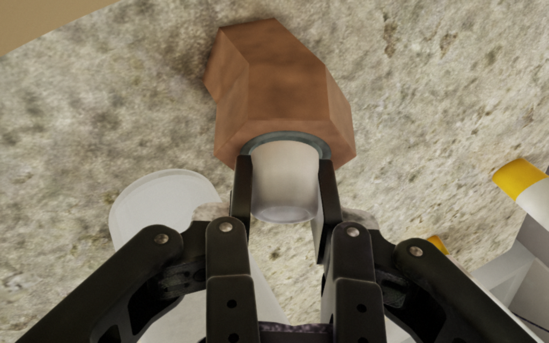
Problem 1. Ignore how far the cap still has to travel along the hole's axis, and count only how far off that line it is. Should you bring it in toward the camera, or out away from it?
Out away from it

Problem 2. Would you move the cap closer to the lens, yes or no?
No

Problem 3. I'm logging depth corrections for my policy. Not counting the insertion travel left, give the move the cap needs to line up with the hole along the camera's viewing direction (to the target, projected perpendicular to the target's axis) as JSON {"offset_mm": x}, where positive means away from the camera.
{"offset_mm": 4.9}

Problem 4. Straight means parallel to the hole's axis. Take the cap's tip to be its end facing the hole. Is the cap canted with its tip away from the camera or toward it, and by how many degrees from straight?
Tip toward the camera, 4.8°

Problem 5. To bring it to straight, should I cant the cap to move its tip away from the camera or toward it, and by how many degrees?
Tip away from the camera, 4.8°

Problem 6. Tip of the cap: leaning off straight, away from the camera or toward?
Toward
